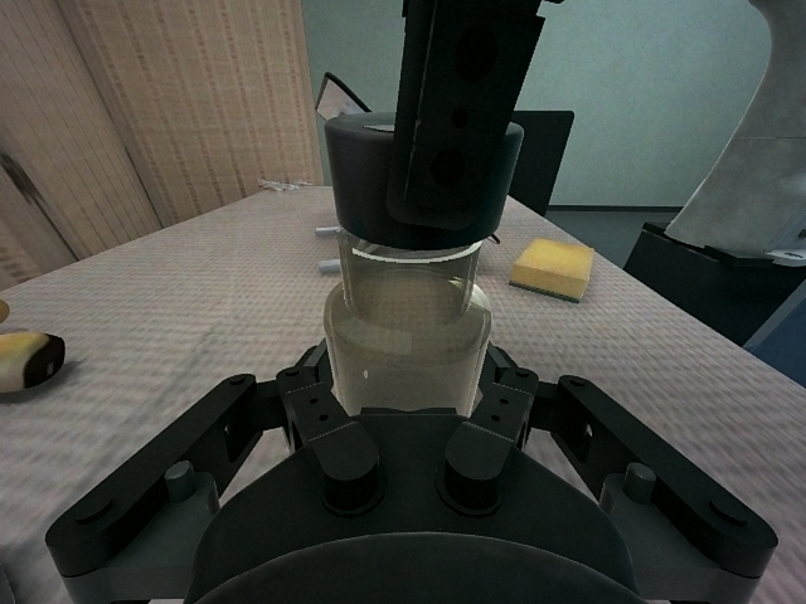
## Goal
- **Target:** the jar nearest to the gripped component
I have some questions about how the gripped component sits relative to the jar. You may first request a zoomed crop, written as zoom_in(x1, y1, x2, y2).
zoom_in(260, 70, 590, 400)
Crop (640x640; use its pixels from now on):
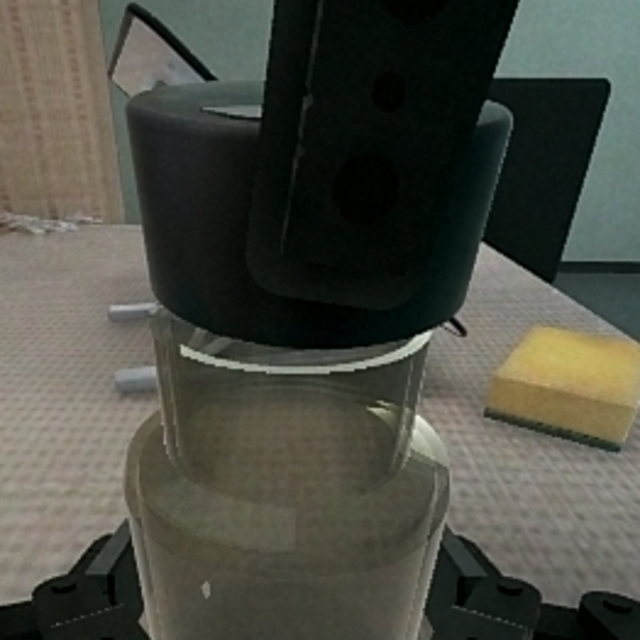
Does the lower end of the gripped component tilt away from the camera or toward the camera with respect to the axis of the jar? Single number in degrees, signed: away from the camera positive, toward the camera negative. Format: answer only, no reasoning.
8
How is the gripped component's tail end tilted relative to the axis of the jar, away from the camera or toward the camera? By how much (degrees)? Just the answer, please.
8° toward
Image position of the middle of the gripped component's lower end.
(307, 273)
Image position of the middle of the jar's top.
(290, 316)
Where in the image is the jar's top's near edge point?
(286, 373)
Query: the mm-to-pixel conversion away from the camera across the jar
1.6
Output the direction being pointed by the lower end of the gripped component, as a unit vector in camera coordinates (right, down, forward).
[-0.02, 0.76, 0.65]
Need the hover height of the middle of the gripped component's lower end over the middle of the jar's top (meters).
0.008
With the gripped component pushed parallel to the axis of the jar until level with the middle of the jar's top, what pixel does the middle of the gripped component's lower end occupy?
(305, 315)
